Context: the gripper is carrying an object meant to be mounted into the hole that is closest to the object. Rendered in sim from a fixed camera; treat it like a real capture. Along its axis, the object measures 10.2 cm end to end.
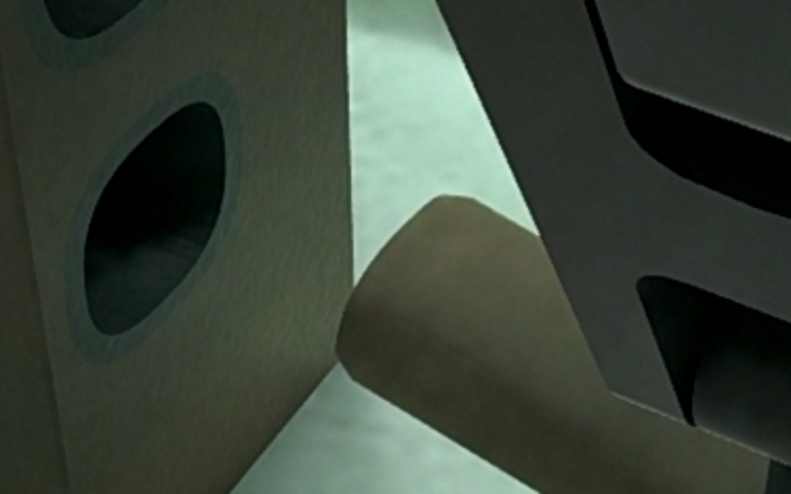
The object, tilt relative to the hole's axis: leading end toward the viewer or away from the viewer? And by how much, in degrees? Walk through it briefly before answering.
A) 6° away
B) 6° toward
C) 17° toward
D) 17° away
If it were straight, the object would be seen about 68° from end-on
It's seen about 74° from end-on
Its back end leans 74 - 68 = 6° away from the viewer, so its leading end points toward the viewer
=> B
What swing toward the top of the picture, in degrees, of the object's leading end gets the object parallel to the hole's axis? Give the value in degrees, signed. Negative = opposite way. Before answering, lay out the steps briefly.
Leading end at [393, 276]
20 mm back along its center line: [606, 403]
If it were straight, that would be at [622, 356]
The difference has a component of 49.2 px toward the bottom of the picture
At about 13.01 px/mm, that's 49.2 / 13.01 = 3.8 mm
Its back end leans asin(3.8 / 20) = 11° that way, so its leading end points toward the top of the picture
=> -11
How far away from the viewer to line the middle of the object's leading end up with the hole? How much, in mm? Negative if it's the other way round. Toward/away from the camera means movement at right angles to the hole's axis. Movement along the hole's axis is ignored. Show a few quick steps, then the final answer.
Leading end at [393, 276], hole at [157, 218]
Gap along the axis ≈ 22.1 mm
Pushed straight in, it lands at [157, 194]
Its miss has a component of 7.6 px toward the viewer
Scale that way ≈ 5.71 px/mm
Offset = 7.6 / 5.71 = 1.3 mm
=> +1.3
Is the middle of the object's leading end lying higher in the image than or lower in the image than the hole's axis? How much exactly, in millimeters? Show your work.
Leading end at [393, 276], hole at [157, 218]
Gap along the axis ≈ 22.1 mm
Pushed straight in, it lands at [157, 194]
Its miss has a component of 22.9 px toward the top of the picture
Scale that way ≈ 12.15 px/mm
Offset = 22.9 / 12.15 = 1.9 mm
=> higher, 1.9 mm
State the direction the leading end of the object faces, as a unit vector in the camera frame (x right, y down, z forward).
[-0.83, -0.52, 0.20]
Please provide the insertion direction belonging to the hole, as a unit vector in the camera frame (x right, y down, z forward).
[-0.89, -0.35, 0.31]
